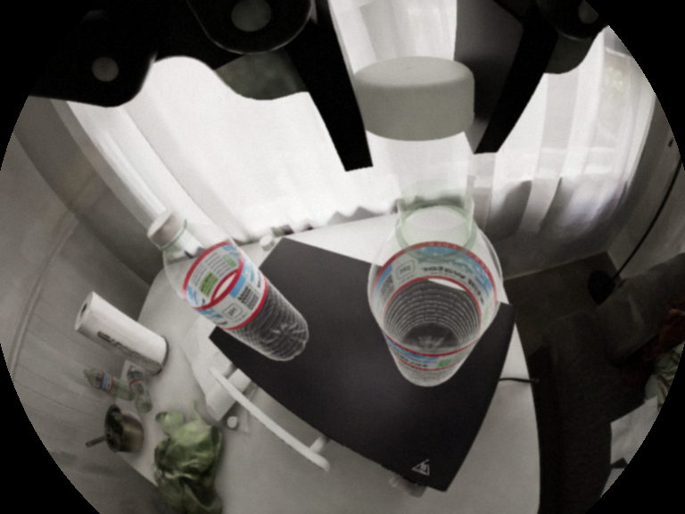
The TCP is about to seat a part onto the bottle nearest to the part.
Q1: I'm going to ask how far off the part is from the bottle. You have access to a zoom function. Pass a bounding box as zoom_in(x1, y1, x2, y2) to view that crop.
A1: zoom_in(300, 10, 570, 280)
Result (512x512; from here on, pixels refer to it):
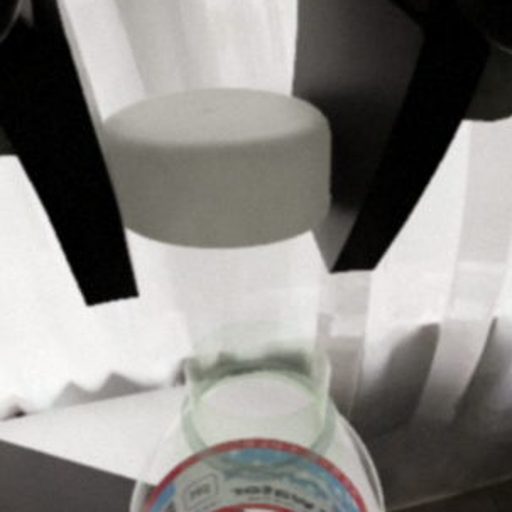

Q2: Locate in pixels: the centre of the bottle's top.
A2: (258, 410)

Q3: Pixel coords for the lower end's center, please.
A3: (220, 192)

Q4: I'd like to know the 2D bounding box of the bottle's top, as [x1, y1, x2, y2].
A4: [181, 358, 336, 474]

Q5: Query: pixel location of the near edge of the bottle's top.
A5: (259, 475)

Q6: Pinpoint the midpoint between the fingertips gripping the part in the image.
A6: (220, 227)

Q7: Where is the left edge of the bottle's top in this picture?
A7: (180, 411)

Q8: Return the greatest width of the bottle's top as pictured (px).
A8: 155 px

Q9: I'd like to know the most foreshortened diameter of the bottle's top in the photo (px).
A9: 114 px

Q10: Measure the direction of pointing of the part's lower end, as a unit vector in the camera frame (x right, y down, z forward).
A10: [0.26, 0.51, 0.82]

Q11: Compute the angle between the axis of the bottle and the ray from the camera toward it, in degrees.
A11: 44°

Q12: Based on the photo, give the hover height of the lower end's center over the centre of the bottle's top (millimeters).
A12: 39.6 mm

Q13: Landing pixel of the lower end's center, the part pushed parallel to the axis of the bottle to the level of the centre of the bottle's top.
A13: (241, 408)

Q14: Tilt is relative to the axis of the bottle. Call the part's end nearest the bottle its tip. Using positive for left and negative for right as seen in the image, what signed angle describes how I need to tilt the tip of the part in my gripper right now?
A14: -3°

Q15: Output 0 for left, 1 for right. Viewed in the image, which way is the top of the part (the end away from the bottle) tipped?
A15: 1

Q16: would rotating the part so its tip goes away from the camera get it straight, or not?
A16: no

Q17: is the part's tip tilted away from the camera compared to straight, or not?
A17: yes

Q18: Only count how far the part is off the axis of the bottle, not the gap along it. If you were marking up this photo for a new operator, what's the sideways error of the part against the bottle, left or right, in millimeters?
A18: Left, 3.0 mm

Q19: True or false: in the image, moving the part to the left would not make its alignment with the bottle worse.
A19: False

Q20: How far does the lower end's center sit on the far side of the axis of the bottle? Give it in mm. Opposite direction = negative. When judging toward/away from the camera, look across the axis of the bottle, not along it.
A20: 0.6
